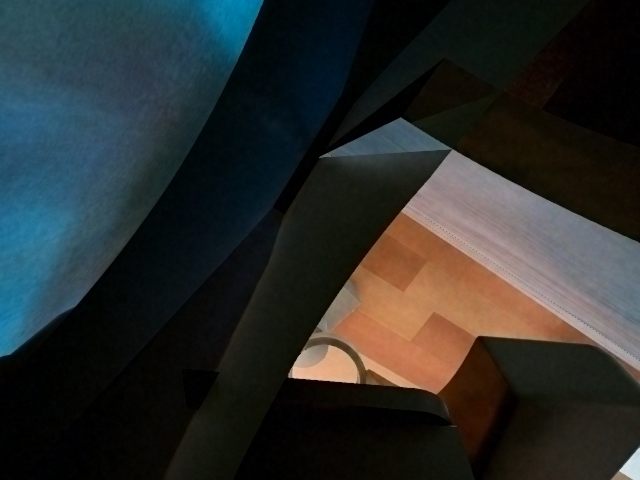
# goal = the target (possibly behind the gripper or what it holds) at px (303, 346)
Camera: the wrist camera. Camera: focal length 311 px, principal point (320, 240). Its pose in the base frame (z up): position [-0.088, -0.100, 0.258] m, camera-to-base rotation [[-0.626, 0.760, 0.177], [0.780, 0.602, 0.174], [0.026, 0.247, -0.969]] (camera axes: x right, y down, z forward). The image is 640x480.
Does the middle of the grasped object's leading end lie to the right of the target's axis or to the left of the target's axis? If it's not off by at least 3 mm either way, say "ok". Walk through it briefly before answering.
Leading end at (324, 372), target at (303, 346)
Gap along the axis ≈ 19.4 mm
Pushed straight on, it lands at (323, 350)
Its miss has a component of 20.0 px to the right
Scale that way ≈ 1.76 px/mm
Offset = 20.0 / 1.76 = 11.4 mm
So: right
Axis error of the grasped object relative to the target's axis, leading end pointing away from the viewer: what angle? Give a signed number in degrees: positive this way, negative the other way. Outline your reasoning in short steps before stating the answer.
If it were straight, the grasped object would be seen about 37° from end-on
It's seen about 15° from end-on
Its rear end leans 37 - 15 = 22° toward the viewer, so its leading end points away from the viewer
So: +22
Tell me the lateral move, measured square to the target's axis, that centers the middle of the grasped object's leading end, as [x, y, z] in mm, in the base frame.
[4.9, -10.6, 0.0]
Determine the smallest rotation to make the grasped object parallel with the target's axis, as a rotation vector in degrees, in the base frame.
[-17, 15, 0]
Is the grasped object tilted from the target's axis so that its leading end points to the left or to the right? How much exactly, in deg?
3° right
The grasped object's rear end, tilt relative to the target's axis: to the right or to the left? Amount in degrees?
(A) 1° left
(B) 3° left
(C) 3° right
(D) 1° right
B
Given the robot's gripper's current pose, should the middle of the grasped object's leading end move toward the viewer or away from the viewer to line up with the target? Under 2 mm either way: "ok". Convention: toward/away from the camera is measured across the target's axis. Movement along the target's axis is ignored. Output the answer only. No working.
toward
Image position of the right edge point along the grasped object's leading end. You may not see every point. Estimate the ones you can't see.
(364, 372)
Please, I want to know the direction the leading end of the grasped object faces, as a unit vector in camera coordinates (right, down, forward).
[0.03, 0.14, 0.99]
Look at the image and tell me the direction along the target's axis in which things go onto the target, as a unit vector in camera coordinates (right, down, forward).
[-0.03, -0.25, 0.97]
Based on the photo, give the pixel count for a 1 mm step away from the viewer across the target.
1.6
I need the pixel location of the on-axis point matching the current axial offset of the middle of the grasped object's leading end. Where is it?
(302, 368)
